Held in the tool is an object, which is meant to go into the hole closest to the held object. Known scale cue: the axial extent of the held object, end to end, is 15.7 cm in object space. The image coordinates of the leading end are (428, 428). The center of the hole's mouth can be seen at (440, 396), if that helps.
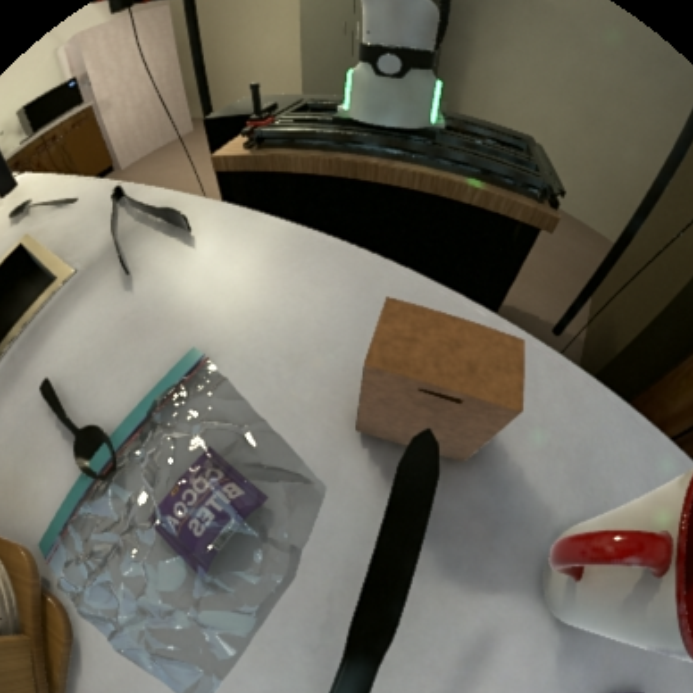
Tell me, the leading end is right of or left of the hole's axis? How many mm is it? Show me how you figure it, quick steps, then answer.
Leading end at (428, 428), hole at (440, 396)
Gap along the axis ≈ 18.3 mm
Pushed straight in, it lands at (437, 386)
Its miss has a component of 5.0 px left
Scale that way ≈ 2.46 px/mm
Offset = 5.0 / 2.46 = 2.0 mm
Final answer: left, 2.0 mm

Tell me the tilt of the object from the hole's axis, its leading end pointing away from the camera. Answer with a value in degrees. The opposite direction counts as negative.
-10

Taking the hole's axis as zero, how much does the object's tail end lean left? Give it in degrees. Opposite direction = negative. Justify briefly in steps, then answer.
Leading end at (428, 428)
50 mm back along its center line: (393, 561)
If it were straight, that would be at (395, 563)
The difference has a component of 2.6 px left
At about 2.92 px/mm, that's 2.6 / 2.92 = 0.9 mm
Its tail end leans asin(0.9 / 50) = 1° that way, so its leading end points right
Final answer: 1

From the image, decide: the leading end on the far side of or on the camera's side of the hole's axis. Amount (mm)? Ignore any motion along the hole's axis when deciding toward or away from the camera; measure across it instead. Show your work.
Leading end at (428, 428), hole at (440, 396)
Gap along the axis ≈ 18.3 mm
Pushed straight in, it lands at (437, 386)
Its miss has a component of 8.9 px towards the camera
Scale that way ≈ 1.28 px/mm
Offset = 8.9 / 1.28 = 7.0 mm
Final answer: camera's side, 7.0 mm

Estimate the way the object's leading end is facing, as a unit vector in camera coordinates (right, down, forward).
[0.28, -0.93, 0.24]

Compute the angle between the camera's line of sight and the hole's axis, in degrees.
60°
